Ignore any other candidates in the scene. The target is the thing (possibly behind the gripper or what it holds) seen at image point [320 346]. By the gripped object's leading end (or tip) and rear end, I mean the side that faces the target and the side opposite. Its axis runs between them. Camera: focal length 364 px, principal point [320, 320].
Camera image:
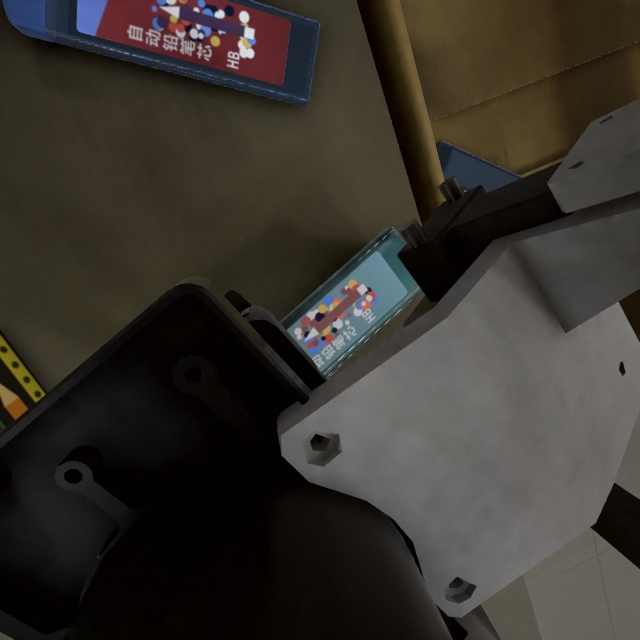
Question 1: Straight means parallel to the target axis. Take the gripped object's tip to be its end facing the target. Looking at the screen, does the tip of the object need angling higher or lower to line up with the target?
Higher
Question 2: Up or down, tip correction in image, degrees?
Up 3.3°
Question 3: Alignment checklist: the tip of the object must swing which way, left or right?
right
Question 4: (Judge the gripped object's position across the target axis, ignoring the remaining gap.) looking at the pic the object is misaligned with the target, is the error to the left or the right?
to the left
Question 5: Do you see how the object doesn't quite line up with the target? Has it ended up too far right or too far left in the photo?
It's ended up too far left.
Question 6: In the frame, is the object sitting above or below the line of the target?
Above
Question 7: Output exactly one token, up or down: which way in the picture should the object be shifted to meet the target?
down
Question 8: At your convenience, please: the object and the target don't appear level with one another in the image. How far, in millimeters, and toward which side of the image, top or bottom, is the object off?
Toward the top, 7.0 mm
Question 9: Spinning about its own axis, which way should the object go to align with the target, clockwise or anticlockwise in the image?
It should go anticlockwise.
